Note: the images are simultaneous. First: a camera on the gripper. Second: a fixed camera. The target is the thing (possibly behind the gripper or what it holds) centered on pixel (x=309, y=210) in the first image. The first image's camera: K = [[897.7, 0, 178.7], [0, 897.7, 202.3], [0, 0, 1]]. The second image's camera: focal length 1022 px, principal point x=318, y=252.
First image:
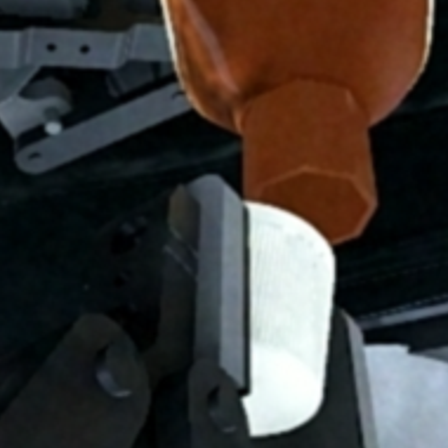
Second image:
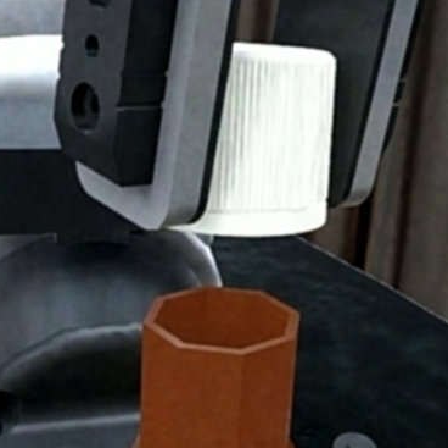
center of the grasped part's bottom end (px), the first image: x=247, y=258
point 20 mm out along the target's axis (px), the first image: x=315, y=305
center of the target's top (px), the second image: x=223, y=317
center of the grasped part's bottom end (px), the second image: x=230, y=215
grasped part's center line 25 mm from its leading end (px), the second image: x=238, y=48
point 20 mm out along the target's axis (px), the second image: x=230, y=187
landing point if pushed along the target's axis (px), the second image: x=226, y=286
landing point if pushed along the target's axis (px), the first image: x=246, y=204
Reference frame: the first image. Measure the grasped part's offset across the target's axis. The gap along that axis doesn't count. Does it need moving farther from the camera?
Yes.
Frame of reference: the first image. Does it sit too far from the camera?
No.
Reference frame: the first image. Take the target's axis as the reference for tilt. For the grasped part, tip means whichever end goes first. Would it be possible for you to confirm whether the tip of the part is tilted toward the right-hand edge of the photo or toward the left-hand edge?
It is tilted toward the right-hand edge.
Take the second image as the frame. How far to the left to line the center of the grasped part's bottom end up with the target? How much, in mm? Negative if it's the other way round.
+0.1
